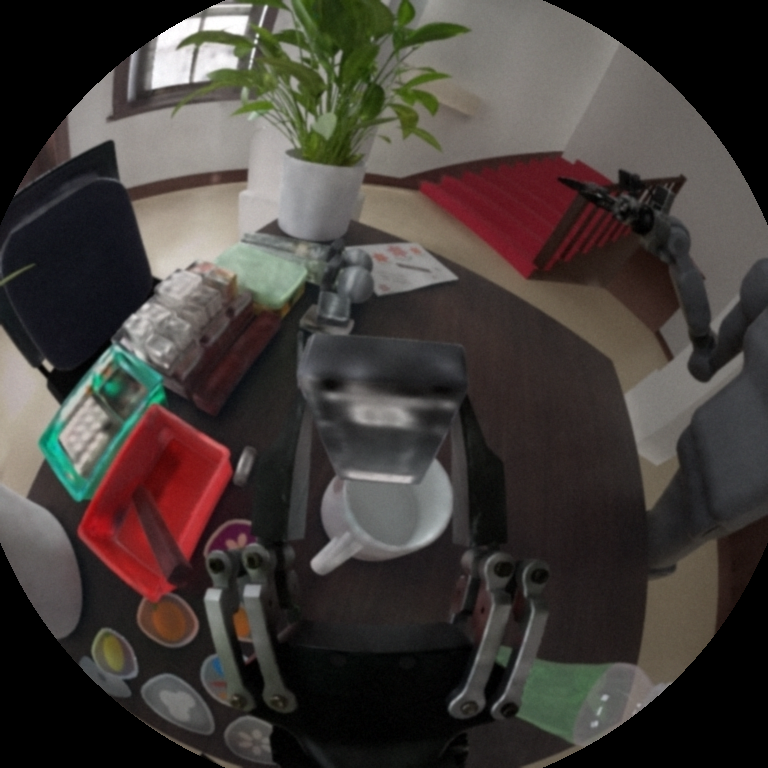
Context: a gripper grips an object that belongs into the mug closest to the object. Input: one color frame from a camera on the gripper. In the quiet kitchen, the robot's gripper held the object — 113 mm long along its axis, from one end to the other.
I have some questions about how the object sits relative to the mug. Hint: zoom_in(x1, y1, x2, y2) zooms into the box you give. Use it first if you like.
zoom_in(210, 260, 640, 690)
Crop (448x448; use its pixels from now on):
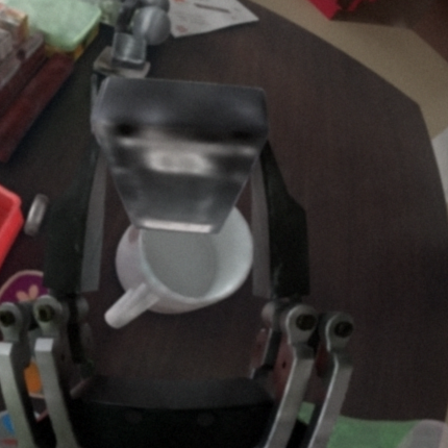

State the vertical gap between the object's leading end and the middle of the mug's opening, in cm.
1.5 cm

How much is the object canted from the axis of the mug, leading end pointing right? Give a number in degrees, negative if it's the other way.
16

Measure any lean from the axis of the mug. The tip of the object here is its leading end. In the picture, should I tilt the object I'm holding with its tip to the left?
Yes

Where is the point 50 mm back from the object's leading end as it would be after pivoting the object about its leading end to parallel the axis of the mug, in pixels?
(207, 190)

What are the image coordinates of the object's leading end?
(177, 220)

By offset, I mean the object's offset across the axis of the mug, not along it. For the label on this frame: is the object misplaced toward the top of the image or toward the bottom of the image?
Top

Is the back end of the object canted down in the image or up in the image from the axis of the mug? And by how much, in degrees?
up, 1°

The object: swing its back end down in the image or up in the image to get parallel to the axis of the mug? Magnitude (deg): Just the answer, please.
down, 1°

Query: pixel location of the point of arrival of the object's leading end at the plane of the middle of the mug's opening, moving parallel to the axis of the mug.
(171, 226)

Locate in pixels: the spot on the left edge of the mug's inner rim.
(143, 239)

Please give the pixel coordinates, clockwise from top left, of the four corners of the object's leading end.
(138, 202), (220, 210), (219, 236), (134, 228)

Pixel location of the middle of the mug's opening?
(200, 243)

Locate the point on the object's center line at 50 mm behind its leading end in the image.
(178, 188)
